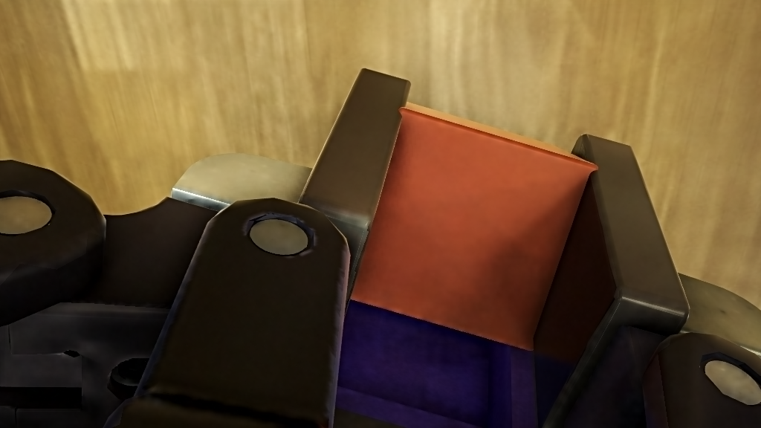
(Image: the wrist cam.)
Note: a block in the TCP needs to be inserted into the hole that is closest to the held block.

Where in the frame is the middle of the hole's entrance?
(418, 330)

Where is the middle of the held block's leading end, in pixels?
(434, 295)

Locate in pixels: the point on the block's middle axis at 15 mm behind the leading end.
(465, 197)

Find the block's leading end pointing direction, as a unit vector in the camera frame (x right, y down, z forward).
[-0.28, 0.94, 0.20]

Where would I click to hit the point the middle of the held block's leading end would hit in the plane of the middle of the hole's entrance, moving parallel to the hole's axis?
(417, 336)

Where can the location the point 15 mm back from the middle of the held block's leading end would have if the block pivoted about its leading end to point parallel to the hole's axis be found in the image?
(467, 214)

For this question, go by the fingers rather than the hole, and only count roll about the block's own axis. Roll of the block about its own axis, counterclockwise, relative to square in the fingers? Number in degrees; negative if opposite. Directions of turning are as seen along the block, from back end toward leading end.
1

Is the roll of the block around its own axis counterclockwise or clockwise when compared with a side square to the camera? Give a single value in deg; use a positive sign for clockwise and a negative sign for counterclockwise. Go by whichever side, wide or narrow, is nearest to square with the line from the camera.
-8

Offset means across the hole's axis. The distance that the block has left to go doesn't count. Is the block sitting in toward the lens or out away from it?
in

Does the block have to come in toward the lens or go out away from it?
out

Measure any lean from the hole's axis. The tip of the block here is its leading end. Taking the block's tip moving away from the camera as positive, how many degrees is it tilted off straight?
-23°

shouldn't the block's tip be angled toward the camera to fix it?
no
